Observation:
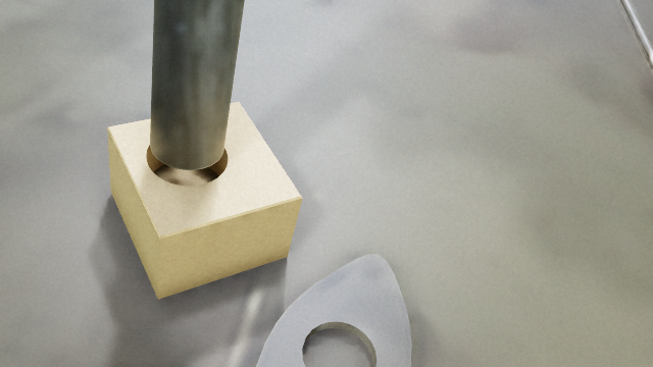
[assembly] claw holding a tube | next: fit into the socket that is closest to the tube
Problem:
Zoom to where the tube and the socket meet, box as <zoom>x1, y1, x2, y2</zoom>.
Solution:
<zoom>60, 0, 300, 240</zoom>
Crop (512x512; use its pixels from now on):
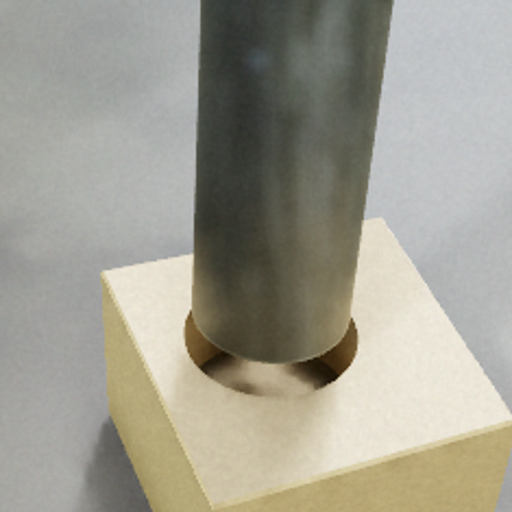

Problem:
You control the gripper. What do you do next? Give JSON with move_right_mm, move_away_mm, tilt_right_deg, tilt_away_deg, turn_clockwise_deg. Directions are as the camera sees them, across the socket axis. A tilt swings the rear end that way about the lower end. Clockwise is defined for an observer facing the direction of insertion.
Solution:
{"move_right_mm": 0.3, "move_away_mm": 0.0, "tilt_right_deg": -1, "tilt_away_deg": -2, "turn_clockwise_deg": 0}

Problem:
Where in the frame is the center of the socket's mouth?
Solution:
(272, 334)

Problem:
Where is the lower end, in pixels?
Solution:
(271, 311)

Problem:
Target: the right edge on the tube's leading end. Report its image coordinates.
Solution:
(349, 317)

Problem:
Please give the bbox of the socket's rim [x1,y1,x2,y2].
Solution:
[184, 276, 358, 397]

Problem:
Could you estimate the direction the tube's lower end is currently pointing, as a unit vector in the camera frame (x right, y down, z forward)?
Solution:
[-0.21, 0.70, 0.68]

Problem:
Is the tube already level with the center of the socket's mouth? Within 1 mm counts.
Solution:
No

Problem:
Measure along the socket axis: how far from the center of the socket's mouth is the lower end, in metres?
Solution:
0.005 m

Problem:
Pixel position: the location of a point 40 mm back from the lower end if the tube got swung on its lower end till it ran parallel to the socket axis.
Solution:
(286, 73)

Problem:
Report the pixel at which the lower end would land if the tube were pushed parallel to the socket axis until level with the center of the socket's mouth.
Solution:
(270, 334)
